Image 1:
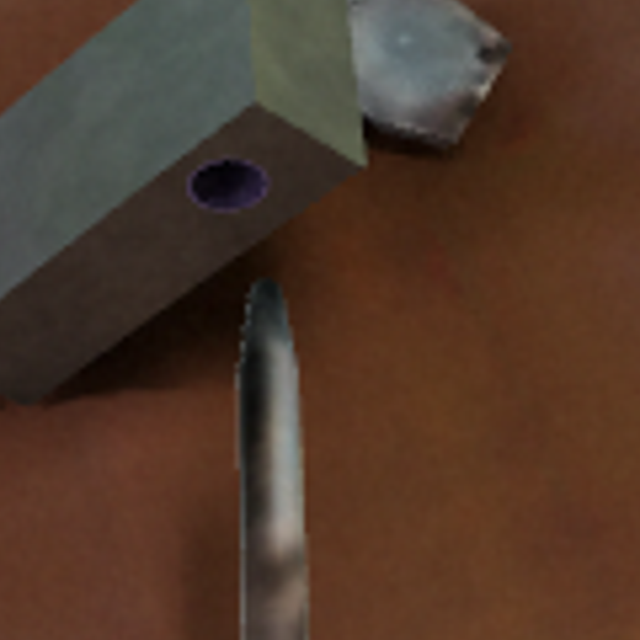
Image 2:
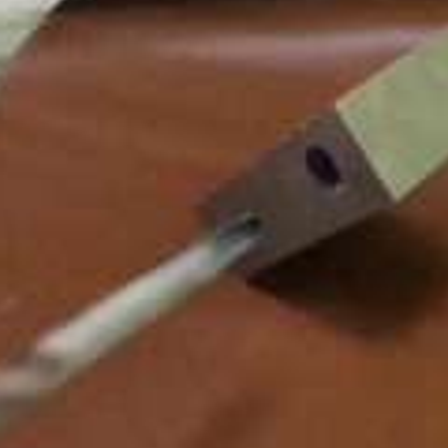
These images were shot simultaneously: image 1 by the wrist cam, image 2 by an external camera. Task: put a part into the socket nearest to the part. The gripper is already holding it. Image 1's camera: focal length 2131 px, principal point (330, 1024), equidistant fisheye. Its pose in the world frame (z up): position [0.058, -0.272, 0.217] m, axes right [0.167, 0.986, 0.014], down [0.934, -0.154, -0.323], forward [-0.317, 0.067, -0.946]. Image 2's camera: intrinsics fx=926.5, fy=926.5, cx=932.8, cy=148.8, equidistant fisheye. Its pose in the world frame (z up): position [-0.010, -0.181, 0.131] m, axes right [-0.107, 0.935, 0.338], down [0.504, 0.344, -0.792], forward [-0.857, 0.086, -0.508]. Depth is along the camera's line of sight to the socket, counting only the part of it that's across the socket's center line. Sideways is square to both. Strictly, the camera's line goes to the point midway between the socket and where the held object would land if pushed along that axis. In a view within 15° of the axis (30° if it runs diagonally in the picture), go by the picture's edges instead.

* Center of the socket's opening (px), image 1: (227, 185)

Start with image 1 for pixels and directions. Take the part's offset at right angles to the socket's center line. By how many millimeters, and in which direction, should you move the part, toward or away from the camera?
3.0 mm away from the camera

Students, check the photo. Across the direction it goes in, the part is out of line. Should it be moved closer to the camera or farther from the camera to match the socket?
Farther
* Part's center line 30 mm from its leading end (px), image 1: (278, 515)
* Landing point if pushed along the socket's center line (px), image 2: (336, 161)
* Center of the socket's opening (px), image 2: (322, 169)

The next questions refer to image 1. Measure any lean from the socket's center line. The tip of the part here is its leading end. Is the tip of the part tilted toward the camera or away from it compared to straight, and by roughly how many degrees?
Away from the camera, 5°

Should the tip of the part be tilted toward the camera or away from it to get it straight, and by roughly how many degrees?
Toward the camera, 5°

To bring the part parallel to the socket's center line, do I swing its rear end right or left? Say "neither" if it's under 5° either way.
neither
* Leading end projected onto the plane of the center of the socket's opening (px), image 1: (255, 165)
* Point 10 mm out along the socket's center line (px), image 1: (232, 254)
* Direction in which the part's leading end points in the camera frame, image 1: [-0.06, -0.91, 0.41]
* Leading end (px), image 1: (265, 289)

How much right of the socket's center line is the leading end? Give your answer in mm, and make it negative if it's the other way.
3.2

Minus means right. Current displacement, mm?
-3.2 mm
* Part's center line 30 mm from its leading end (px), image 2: (92, 341)
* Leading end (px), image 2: (256, 224)
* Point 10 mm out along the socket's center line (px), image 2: (278, 203)

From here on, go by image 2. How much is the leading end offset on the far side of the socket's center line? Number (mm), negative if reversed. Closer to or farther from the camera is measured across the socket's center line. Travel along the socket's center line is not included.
-4.3

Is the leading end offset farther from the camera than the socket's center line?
No

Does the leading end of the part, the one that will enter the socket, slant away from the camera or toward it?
away

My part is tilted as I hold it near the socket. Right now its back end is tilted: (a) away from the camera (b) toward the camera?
b
